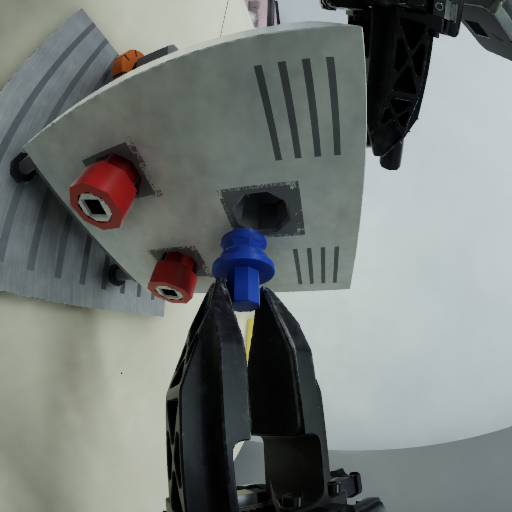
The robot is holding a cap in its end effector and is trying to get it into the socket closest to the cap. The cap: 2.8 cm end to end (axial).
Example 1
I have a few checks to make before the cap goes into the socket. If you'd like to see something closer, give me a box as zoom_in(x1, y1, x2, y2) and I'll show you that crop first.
zoom_in(120, 160, 330, 370)
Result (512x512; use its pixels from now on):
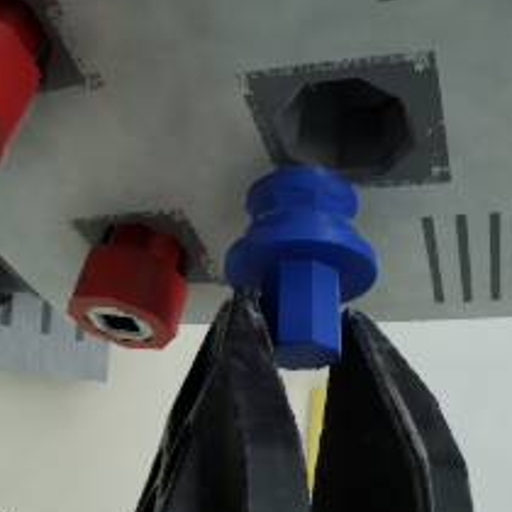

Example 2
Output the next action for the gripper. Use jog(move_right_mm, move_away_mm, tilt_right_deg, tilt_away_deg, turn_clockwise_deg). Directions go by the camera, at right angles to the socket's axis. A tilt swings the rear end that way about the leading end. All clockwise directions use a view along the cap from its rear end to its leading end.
jog(5.5, -11.1, -7, -4, 0)
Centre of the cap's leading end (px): (301, 192)
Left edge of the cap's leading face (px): (248, 190)
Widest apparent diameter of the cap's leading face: 106 px
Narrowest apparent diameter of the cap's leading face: 61 px
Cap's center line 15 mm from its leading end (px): (300, 275)
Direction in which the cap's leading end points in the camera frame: [-0.02, -0.85, 0.52]
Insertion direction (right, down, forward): [0.10, -0.80, 0.59]
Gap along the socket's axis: 4.4 mm
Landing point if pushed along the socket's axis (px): (304, 172)
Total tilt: 8°
